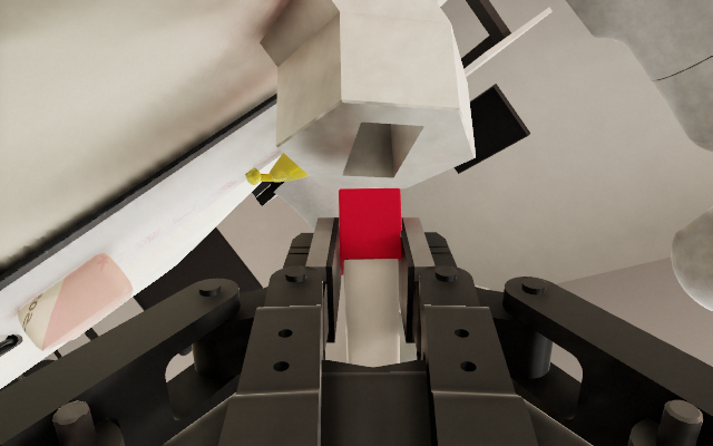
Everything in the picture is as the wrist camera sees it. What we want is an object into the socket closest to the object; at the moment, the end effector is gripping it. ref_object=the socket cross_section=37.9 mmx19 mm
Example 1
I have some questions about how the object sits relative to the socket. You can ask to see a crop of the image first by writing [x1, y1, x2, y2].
[210, 66, 590, 446]
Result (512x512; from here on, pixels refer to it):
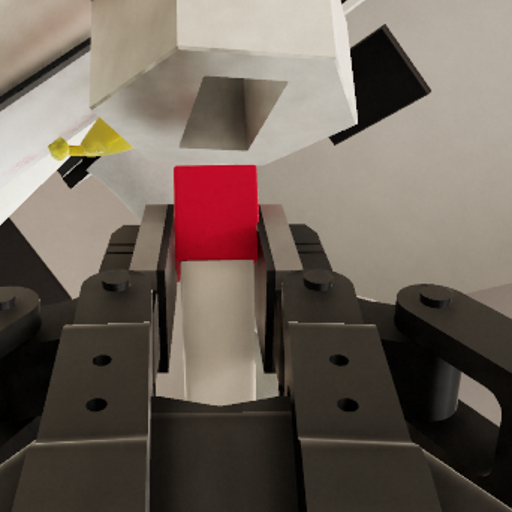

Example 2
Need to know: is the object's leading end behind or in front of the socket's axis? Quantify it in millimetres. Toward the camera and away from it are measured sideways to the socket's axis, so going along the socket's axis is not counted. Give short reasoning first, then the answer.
Leading end at (211, 186), socket at (228, 117)
Gap along the axis ≈ 16.1 mm
Pushed straight in, it lands at (208, 125)
Its miss has a component of 7.1 px away from the viewer
Scale that way ≈ 1.82 px/mm
Offset = 7.1 / 1.82 = 3.9 mm
Answer: Behind, 3.9 mm

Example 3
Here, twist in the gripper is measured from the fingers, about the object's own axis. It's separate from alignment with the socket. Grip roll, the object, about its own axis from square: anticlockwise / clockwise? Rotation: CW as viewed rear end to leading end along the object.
Clockwise

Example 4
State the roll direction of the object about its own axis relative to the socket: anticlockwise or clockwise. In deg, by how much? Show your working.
Across its leading end, its midline runs from (173, 186) to (248, 185)
Matched to the socket, that would run from (174, 185) to (247, 187)
So it's rolled about 8° anticlockwise
Answer: Anticlockwise, 8 degrees

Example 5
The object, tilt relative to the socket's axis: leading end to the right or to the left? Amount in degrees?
Right, 1 degree

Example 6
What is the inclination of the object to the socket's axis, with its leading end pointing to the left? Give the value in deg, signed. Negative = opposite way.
-1

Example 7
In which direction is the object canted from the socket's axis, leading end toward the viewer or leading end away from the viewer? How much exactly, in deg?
Toward, 6 degrees

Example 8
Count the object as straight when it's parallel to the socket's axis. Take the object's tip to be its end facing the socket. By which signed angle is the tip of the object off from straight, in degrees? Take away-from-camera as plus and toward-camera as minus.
-6°

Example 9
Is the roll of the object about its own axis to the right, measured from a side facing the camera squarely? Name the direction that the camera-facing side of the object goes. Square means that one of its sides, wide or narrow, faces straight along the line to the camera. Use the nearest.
Yes

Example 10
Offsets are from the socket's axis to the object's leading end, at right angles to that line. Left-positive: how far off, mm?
4.8 mm

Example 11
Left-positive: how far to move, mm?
-4.8 mm

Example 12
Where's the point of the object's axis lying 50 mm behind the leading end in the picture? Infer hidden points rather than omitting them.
(216, 401)

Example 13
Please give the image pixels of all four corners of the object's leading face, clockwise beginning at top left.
(173, 164), (257, 163), (241, 203), (174, 204)

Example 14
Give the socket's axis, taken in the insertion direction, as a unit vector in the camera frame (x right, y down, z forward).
[-0.03, -0.95, 0.32]

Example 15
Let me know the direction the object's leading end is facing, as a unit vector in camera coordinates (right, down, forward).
[-0.02, -0.97, 0.22]

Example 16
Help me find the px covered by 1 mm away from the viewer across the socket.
1.9

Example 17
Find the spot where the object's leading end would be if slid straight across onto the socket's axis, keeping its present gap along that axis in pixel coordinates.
(231, 179)

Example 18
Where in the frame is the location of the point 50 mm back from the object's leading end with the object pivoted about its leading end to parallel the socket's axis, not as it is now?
(218, 401)

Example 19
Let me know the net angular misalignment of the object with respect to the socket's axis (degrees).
6 degrees
